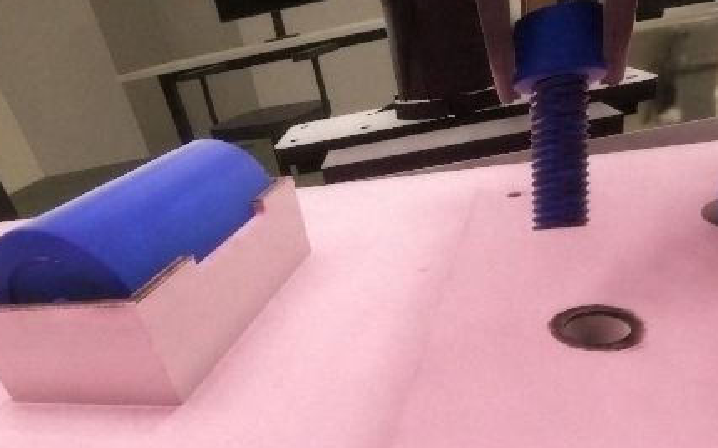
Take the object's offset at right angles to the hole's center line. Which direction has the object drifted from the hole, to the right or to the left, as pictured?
It has drifted to the left.
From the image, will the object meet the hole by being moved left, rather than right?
No
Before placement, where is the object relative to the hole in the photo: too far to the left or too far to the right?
It's too far to the left.
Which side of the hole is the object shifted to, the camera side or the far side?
The far side, 10 mm.
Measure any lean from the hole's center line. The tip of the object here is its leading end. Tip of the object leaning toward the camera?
Yes
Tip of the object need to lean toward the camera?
No
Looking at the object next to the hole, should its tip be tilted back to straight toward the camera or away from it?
Its tip should be tilted back away from the camera.
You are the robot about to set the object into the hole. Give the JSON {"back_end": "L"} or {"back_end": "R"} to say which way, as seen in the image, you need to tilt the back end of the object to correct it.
{"back_end": "R"}
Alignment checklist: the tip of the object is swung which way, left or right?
right
